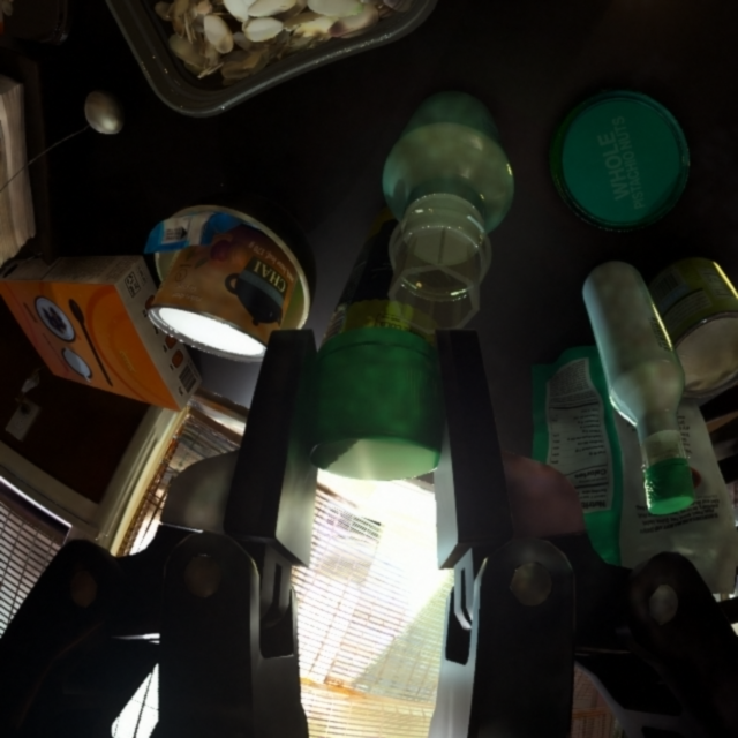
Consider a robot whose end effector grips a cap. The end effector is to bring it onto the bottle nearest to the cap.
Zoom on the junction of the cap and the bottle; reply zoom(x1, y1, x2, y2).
zoom(220, 160, 570, 510)
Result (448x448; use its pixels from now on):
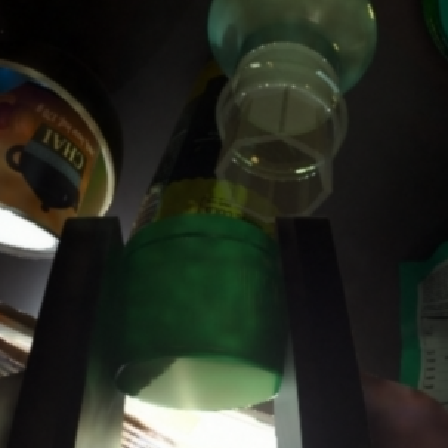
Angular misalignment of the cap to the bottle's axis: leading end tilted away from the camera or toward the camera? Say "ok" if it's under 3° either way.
toward
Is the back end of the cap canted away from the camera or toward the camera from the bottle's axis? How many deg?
away, 5°
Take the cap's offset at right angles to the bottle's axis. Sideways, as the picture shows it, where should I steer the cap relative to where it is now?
Further right
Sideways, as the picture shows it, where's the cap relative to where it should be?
Too far left
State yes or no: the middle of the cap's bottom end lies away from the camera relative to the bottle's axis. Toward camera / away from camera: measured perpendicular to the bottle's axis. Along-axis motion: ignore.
yes
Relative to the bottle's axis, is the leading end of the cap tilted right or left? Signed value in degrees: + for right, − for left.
-10
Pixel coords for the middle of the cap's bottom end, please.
[202, 264]
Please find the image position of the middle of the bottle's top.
[273, 181]
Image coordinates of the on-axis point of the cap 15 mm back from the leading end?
[199, 355]
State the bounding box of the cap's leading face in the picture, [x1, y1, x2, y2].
[122, 212, 282, 303]
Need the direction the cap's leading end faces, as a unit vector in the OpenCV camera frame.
[0.04, -0.83, 0.56]
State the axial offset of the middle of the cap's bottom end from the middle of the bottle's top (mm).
17.3 mm
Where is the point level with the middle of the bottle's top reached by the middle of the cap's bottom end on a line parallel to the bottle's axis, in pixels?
[221, 190]
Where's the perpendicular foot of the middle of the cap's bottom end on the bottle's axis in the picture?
[262, 256]
